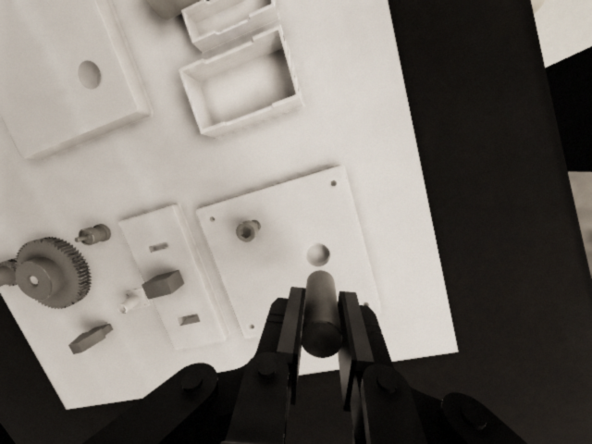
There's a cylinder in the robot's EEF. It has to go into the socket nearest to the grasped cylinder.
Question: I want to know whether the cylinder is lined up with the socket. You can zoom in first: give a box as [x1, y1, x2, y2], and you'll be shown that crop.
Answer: [240, 230, 380, 370]
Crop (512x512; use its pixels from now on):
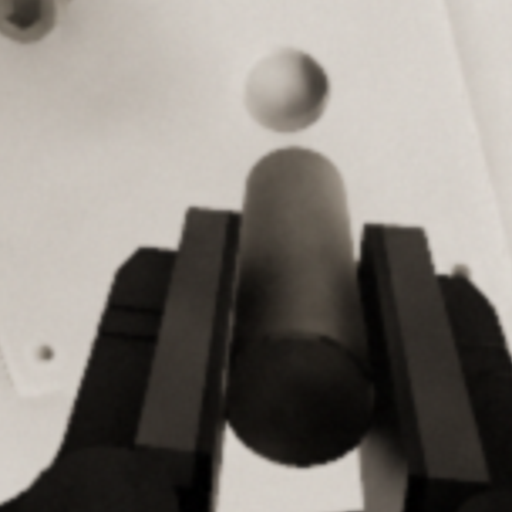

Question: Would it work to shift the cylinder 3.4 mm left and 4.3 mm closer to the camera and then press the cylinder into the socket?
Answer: Yes. It's already straight, so go ahead.

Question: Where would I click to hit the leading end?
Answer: [295, 193]

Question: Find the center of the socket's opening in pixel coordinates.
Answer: [284, 90]

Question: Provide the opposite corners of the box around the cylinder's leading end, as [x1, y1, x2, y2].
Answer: [244, 145, 345, 239]

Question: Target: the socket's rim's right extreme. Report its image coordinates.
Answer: [329, 95]

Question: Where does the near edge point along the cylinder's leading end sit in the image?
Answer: [299, 145]

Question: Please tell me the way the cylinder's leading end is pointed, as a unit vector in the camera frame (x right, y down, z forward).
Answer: [0.09, -0.19, 0.98]

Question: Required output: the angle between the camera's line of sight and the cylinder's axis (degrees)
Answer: 25

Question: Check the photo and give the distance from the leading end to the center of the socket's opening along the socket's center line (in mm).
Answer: 33.3

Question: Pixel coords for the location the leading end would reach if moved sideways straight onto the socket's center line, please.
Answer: [275, 165]
